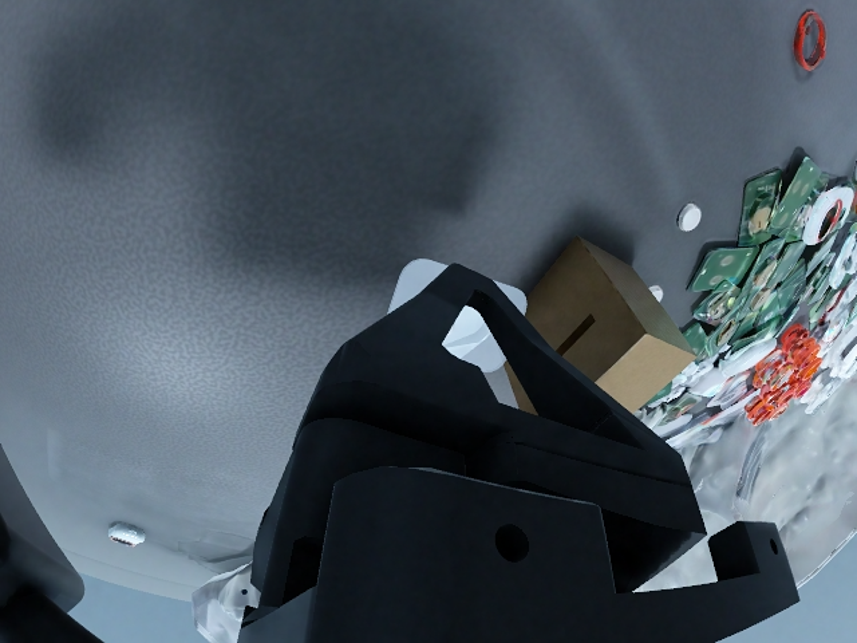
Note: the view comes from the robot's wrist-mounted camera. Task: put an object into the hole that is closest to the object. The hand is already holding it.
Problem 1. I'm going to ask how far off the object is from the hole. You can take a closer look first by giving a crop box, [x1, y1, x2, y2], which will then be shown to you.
[380, 220, 690, 530]
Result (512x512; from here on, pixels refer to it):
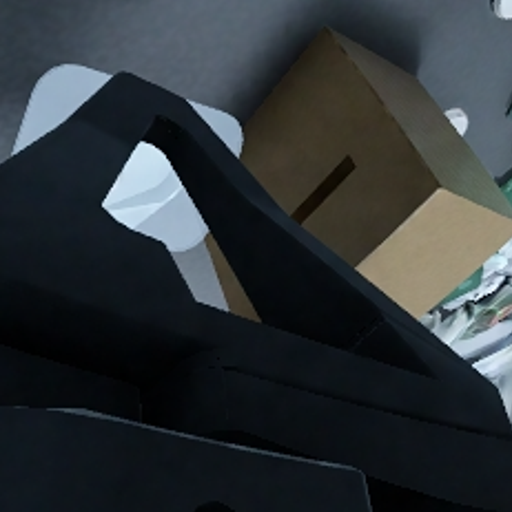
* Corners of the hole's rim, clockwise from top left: (348, 153), (356, 167), (258, 266), (253, 253)
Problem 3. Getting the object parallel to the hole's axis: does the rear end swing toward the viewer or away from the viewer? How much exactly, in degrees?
0°
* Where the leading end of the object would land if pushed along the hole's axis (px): (279, 205)
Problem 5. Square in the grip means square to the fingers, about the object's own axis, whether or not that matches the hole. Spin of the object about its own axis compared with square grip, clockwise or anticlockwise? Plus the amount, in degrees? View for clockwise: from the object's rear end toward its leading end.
Anticlockwise, 27°
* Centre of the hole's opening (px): (302, 212)
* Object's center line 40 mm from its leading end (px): (53, 146)
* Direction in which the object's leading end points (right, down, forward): [0.88, 0.21, 0.43]
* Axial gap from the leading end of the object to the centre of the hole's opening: 17 mm
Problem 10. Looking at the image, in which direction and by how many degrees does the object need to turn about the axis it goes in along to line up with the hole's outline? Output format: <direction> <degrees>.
clockwise 26
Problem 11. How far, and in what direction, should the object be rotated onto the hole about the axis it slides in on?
26 degrees clockwise
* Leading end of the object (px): (223, 189)
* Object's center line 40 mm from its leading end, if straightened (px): (55, 140)
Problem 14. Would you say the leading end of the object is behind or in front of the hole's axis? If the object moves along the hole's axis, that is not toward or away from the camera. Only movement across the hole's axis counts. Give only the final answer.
Behind
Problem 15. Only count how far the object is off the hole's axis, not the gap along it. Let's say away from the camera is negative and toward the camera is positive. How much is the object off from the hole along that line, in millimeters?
-8 mm
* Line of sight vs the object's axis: 52°
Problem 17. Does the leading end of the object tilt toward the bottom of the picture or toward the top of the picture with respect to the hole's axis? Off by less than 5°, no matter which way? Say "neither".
neither
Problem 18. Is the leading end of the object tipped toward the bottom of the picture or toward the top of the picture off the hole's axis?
Up
